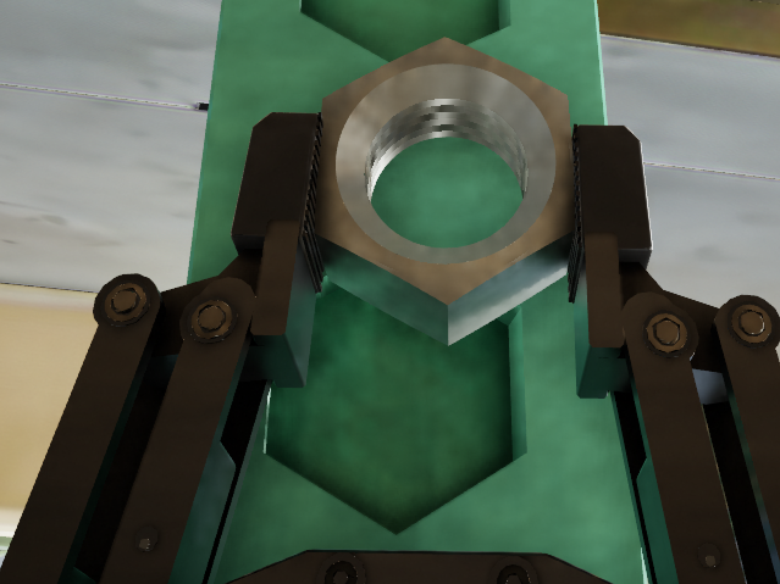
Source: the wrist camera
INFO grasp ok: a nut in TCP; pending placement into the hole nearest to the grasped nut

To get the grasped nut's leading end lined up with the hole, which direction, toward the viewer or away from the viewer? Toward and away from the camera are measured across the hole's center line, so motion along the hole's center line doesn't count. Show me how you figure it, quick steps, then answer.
Leading end at (447, 215), hole at (399, 375)
Gap along the axis ≈ 17.6 mm
Pushed straight in, it lands at (432, 254)
Its miss has a component of 125.0 px away from the viewer
Scale that way ≈ 6.47 px/mm
Offset = 125.0 / 6.47 = 19.3 mm
Answer: toward

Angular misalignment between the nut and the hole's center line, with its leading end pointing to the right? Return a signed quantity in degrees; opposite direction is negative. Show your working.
Leading end at (447, 215)
10 mm back along its center line: (446, 186)
If it were straight, that would be at (456, 189)
The difference has a component of 10.3 px to the left
At about 7.33 px/mm, that's 10.3 / 7.33 = 1.4 mm
Its back end leans asin(1.4 / 10) = 8° that way, so its leading end points to the right
Answer: 8

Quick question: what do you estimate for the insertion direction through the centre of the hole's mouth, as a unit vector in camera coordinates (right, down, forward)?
[-0.17, 0.50, 0.85]

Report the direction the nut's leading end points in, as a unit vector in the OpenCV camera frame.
[-0.03, 0.53, 0.84]
